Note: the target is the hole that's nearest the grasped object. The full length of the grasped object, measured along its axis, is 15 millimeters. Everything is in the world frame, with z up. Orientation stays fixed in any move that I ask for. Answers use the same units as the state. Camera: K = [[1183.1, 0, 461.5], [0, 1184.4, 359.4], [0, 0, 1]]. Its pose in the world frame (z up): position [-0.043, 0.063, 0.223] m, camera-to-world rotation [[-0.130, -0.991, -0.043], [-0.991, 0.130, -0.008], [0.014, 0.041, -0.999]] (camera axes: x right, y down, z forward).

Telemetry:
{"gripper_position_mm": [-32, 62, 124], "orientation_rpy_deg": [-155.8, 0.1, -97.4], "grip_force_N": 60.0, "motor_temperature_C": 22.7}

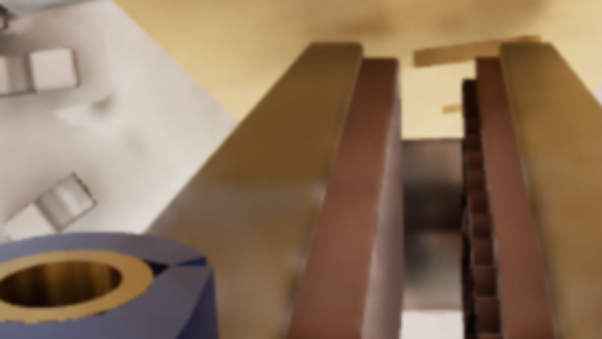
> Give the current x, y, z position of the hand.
[-32, 62, 124]
